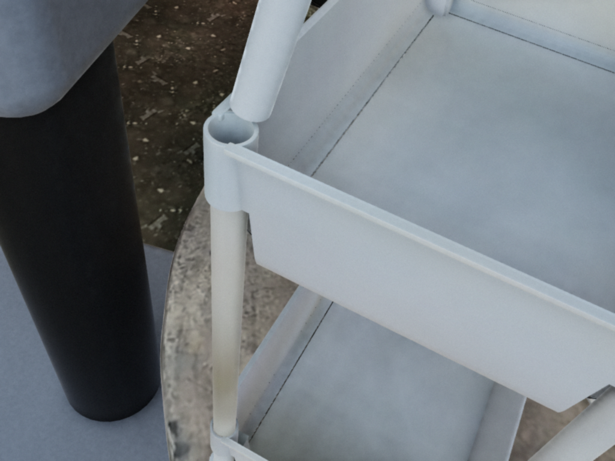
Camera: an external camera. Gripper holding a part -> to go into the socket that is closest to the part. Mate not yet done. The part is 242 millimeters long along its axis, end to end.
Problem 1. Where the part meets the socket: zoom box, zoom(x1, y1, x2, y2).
zoom(160, 0, 390, 230)
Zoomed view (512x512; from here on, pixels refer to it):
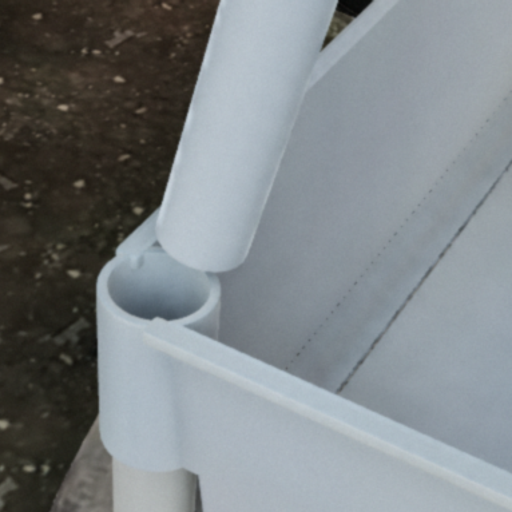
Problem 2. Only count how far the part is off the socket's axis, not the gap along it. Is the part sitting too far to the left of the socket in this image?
No
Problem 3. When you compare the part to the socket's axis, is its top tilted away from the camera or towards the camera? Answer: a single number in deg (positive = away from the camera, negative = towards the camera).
0
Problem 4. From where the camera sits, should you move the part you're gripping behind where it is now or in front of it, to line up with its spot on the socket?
In front
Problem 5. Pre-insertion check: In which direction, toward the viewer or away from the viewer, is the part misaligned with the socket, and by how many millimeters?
Away from the viewer, 7 mm
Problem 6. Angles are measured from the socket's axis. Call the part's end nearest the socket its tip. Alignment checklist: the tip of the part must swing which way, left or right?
right
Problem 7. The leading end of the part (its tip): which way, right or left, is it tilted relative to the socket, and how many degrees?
Left, 12°
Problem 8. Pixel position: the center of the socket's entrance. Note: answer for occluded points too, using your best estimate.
[159, 285]
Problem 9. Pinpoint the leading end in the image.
[201, 240]
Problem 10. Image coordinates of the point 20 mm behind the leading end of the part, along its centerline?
[236, 131]
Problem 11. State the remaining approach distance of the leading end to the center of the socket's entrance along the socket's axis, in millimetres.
3 mm
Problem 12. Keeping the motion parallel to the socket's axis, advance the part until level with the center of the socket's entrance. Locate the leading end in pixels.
[200, 255]
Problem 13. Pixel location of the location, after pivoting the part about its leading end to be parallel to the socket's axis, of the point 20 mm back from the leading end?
[207, 127]
